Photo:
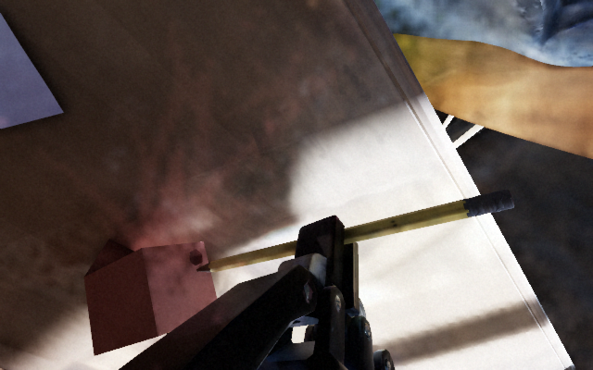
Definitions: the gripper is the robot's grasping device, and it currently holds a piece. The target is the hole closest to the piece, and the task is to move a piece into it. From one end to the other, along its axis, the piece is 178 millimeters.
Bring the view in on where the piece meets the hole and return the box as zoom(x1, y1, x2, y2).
zoom(160, 220, 260, 320)
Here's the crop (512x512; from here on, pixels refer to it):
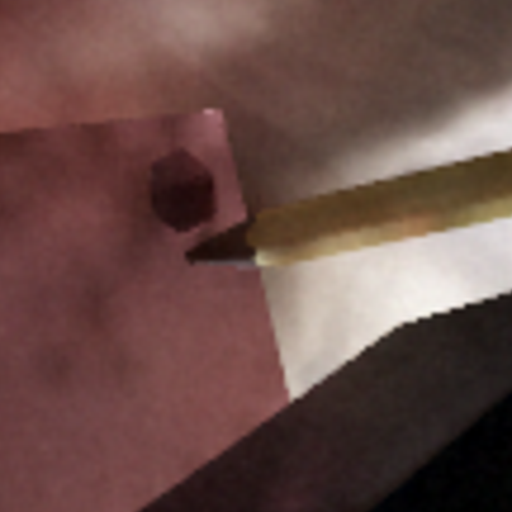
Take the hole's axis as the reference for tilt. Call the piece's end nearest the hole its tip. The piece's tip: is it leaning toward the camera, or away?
away
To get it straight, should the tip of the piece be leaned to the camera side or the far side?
Lean it 6.7° to the camera side.
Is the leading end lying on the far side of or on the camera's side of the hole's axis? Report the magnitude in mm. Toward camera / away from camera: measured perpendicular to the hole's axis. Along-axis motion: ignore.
4.4 mm to the camera's side
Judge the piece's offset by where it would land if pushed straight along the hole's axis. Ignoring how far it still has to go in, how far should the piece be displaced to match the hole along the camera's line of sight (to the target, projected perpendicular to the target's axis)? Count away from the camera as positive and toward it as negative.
+4.4 mm
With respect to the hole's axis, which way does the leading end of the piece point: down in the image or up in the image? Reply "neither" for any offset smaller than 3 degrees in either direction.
up
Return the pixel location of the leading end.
(189, 256)
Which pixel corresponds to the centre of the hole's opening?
(183, 191)
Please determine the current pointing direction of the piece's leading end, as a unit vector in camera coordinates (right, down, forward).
[-0.81, 0.29, 0.51]
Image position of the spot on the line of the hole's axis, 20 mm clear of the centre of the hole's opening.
(291, 144)
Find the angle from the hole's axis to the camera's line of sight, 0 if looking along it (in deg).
44.2
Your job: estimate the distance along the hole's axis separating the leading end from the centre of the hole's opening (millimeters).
1.6
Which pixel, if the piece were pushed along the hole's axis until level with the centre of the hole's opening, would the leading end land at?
(181, 260)
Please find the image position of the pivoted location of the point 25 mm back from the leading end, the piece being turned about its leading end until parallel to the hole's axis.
(329, 199)
